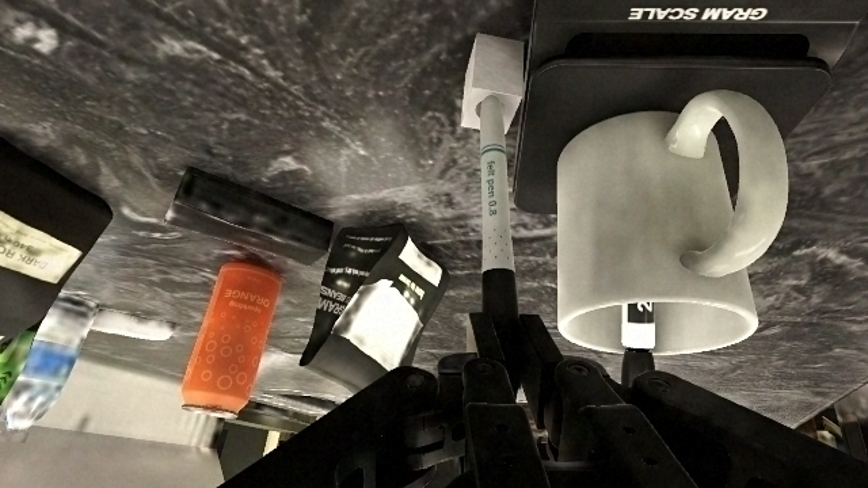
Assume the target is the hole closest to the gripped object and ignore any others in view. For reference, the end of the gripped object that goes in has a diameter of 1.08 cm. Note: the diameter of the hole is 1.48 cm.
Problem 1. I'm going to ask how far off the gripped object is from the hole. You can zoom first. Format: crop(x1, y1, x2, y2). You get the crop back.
crop(390, 30, 530, 170)
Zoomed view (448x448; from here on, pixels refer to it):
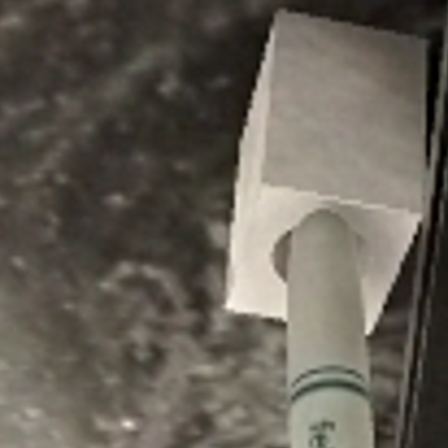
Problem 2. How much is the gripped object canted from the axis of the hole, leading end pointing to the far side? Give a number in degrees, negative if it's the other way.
-1
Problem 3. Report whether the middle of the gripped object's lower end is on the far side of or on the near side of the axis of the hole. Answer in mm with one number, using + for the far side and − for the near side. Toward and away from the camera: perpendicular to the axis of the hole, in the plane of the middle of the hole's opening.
-8
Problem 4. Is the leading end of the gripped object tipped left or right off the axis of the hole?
left
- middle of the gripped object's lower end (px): (321, 222)
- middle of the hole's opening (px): (321, 258)
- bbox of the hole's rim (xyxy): [271, 221, 371, 293]
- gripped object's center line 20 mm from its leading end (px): (326, 333)
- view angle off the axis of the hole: 47 deg
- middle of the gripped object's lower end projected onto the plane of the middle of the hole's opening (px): (321, 216)
